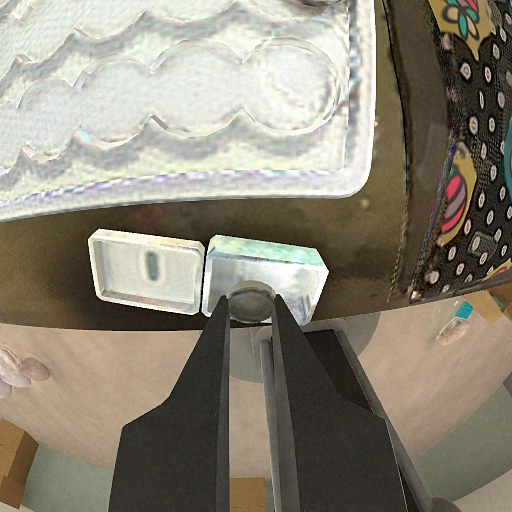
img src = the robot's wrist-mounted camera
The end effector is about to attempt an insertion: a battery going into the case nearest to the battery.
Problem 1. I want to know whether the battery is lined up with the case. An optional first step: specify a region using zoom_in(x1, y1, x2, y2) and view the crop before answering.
zoom_in(90, 90, 370, 370)
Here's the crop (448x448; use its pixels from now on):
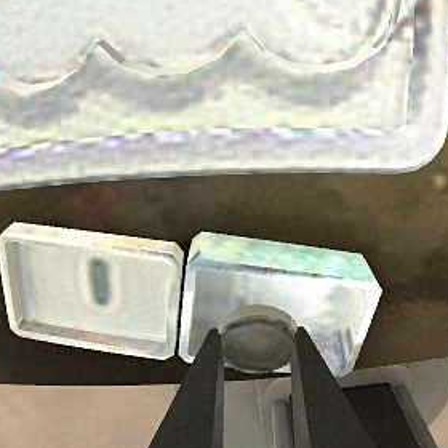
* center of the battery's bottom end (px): (257, 331)
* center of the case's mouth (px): (277, 324)
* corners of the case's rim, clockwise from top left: (195, 266), (374, 289), (344, 371), (186, 356)
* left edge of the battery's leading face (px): (216, 334)
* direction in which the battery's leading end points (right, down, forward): [-0.03, -0.59, 0.81]
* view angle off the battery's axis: 45°
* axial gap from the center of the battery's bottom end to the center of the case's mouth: 1.2 mm
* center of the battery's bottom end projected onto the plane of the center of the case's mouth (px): (257, 326)
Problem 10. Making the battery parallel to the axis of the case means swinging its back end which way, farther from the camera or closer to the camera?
closer
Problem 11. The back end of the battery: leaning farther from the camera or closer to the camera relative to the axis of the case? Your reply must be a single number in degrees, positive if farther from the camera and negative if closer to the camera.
8
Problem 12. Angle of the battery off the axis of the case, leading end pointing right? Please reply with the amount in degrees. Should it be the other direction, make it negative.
2
